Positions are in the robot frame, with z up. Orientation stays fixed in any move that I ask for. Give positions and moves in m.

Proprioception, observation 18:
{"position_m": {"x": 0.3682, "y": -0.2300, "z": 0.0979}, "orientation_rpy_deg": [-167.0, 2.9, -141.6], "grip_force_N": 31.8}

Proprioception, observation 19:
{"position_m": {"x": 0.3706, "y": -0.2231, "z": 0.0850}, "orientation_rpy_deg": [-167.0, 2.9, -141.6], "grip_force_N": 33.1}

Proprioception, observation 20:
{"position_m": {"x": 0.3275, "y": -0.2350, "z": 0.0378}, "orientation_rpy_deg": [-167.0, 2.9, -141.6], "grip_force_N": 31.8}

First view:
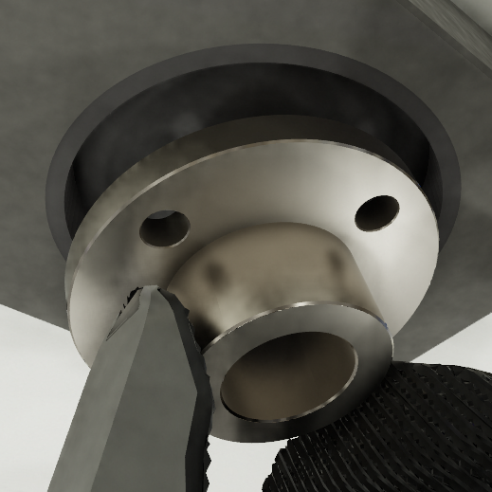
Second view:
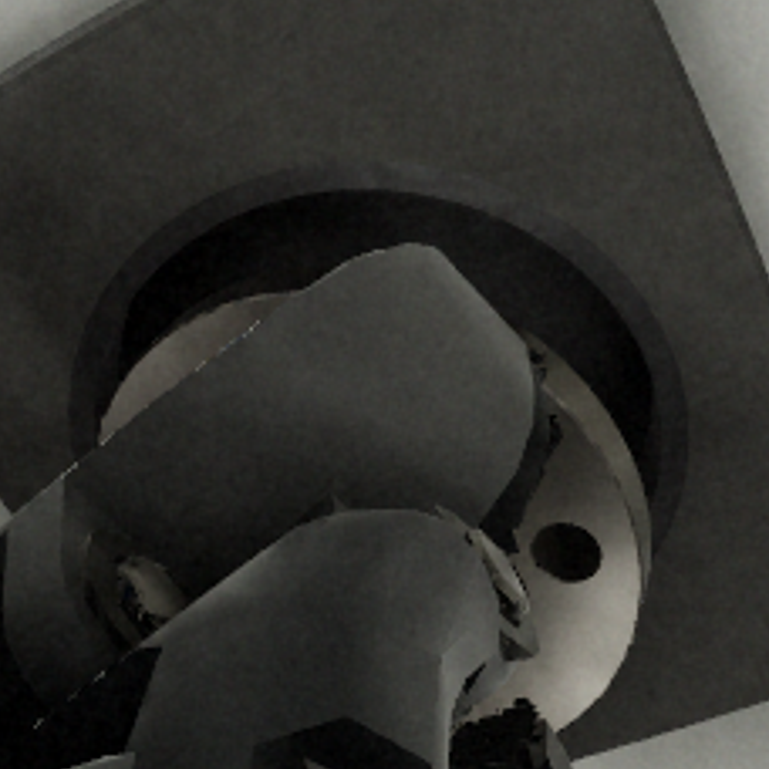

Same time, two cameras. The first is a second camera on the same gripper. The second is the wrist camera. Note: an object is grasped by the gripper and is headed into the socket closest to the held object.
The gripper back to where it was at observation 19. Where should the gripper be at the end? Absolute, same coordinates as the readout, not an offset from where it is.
{"x": 0.3706, "y": -0.2231, "z": 0.0850}

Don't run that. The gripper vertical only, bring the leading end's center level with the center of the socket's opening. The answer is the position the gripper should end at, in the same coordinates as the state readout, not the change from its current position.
{"x": 0.3275, "y": -0.2350, "z": 0.0270}

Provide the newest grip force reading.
31.8 N
